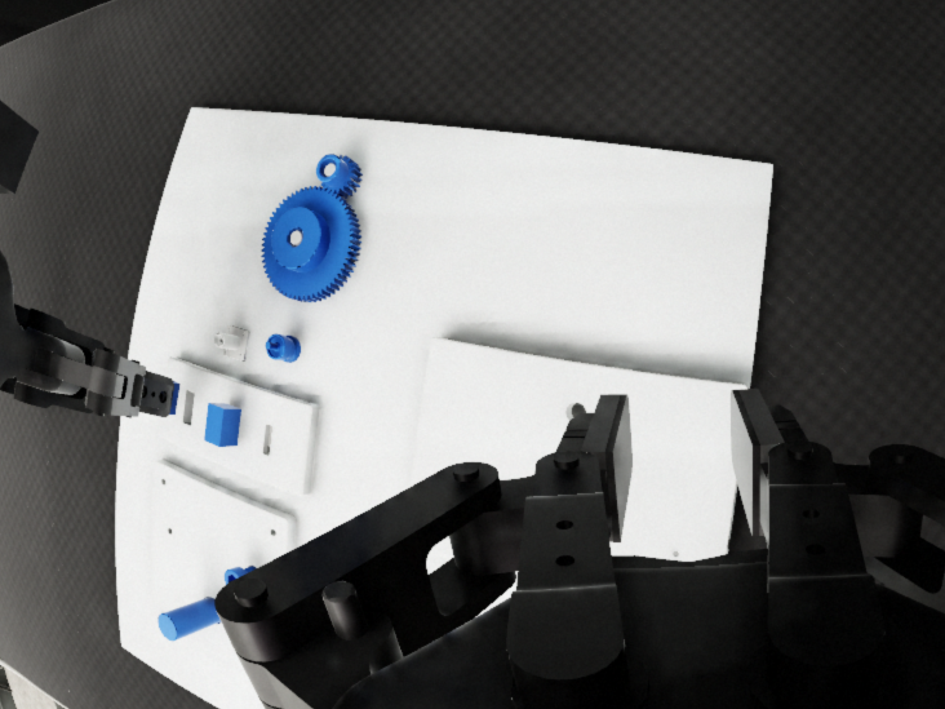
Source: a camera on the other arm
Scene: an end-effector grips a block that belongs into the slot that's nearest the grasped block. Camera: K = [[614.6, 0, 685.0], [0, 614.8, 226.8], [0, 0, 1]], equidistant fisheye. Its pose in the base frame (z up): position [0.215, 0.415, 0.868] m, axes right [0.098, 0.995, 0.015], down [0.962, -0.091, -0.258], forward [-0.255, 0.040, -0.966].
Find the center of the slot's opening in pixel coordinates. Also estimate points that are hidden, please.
[188, 408]
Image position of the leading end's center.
[174, 397]
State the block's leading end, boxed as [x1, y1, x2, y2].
[168, 380, 180, 414]
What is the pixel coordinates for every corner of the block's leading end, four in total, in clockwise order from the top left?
[173, 380], [180, 383], [175, 414], [168, 410]
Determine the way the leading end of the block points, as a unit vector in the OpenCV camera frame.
[-0.03, 0.25, 0.97]
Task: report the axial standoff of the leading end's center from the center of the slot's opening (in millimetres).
9.9 mm
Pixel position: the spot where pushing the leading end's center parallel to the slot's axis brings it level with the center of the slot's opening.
[185, 398]
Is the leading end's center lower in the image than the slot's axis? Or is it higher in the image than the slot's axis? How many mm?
Higher, 5.7 mm
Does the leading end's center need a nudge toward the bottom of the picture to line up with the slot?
Yes
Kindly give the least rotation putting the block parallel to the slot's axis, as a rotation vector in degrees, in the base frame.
[1, 0, 0]
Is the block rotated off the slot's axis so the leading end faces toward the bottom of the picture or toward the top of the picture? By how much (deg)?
Up, 0.3°
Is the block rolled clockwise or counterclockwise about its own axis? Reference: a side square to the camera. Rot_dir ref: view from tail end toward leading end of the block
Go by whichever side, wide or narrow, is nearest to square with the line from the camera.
Clockwise
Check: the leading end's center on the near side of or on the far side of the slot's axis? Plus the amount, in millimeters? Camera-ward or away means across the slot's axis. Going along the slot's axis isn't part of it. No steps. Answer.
Far side, 2.6 mm
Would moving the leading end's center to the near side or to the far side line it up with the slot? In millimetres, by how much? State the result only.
Near side, 2.6 mm
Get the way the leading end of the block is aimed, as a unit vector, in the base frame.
[-0.01, -0.01, -1.00]
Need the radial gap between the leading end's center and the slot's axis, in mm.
6.3 mm
